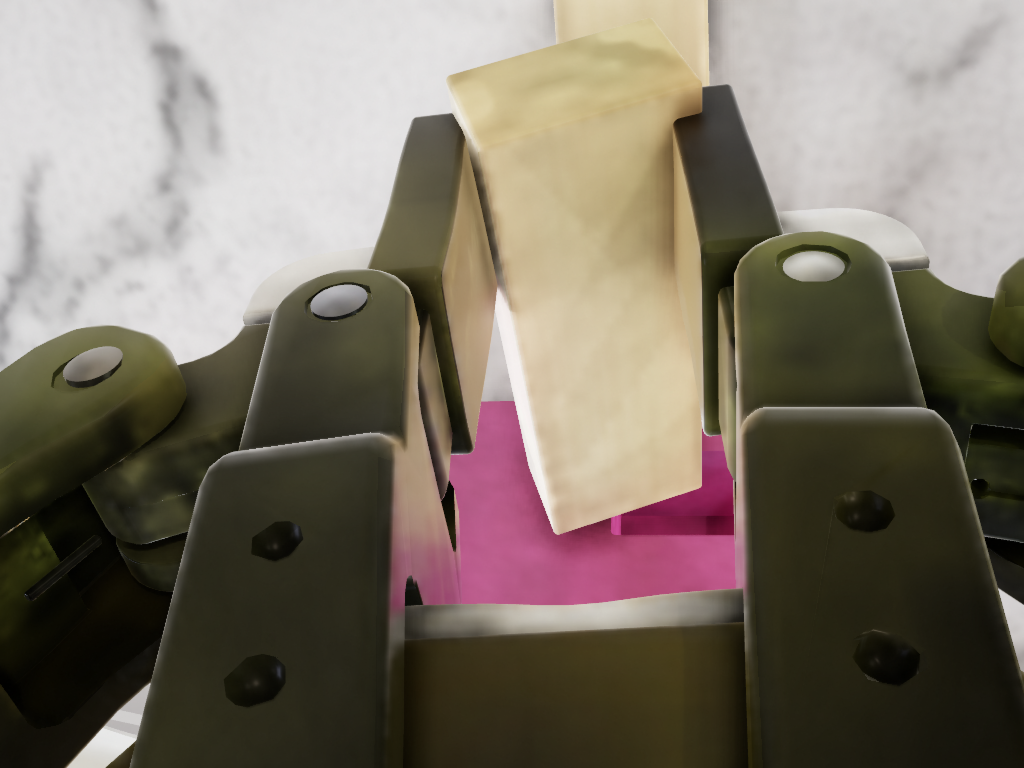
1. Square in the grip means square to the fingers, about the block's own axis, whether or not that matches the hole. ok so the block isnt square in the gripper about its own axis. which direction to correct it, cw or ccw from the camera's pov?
cw
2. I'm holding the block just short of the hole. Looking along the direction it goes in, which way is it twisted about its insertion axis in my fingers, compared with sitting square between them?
Counterclockwise
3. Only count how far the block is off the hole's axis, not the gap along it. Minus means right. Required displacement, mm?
-12.5 mm
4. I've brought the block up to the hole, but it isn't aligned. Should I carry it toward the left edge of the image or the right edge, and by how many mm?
The right edge, 12.5 mm
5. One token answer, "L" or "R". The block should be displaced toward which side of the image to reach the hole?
R
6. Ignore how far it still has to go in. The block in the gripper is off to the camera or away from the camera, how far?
To the camera, 0.7 mm.
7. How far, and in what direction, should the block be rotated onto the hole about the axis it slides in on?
22 degrees clockwise
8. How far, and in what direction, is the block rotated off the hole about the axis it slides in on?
22 degrees counterclockwise
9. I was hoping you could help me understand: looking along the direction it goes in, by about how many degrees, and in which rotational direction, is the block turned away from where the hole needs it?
22° counterclockwise
